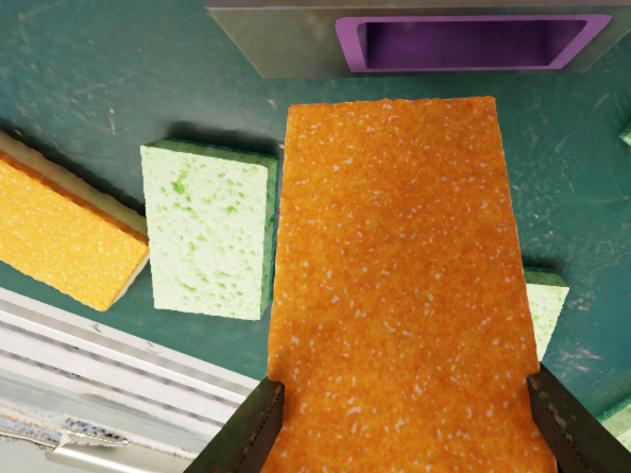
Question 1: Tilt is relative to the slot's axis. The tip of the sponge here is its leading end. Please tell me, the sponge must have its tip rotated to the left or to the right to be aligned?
To the right.

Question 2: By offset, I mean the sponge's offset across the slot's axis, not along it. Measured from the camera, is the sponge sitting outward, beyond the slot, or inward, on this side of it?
Outward

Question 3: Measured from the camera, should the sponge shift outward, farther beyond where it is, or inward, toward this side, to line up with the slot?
Inward

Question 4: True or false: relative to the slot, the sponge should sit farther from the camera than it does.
False

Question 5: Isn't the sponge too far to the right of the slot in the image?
No

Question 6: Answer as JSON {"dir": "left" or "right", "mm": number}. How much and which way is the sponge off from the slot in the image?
{"dir": "left", "mm": 27.2}

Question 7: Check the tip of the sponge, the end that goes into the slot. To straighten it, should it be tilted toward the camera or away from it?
Toward the camera
